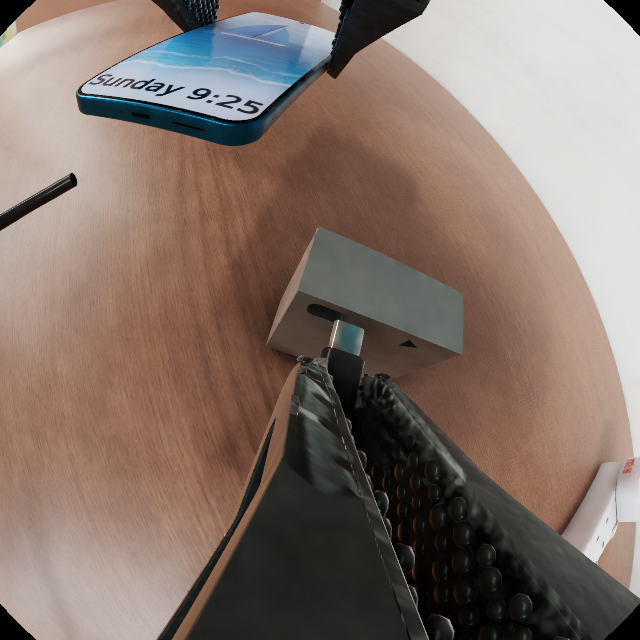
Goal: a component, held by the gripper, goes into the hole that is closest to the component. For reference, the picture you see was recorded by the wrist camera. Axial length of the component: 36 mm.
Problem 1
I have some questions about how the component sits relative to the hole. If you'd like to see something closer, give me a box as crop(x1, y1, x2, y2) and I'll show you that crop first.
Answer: crop(260, 250, 440, 430)
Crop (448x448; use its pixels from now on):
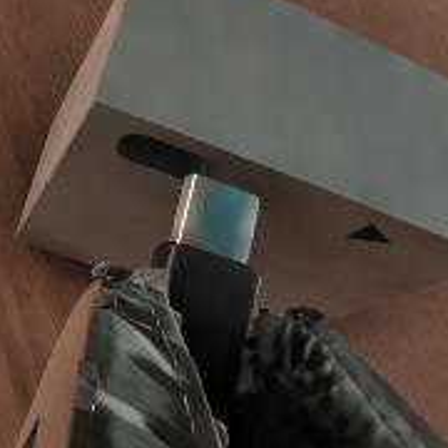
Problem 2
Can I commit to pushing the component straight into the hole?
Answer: Not yet. Swing the component's back end 2.4 degrees closer to the camera, pivoting on its leading end. Move the component 6.3 mm left and 3.4 mm farther from the camera. Then guide it straight in.
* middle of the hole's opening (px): (168, 159)
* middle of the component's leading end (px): (223, 187)
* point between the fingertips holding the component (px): (198, 342)
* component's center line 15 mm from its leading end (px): (191, 327)
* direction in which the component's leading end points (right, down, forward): [0.24, -0.89, 0.38]
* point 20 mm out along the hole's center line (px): (124, 335)
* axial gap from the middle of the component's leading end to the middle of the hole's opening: 3.4 mm
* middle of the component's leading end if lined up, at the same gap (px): (161, 187)
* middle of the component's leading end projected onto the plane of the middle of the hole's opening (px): (229, 159)
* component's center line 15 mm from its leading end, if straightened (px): (192, 326)
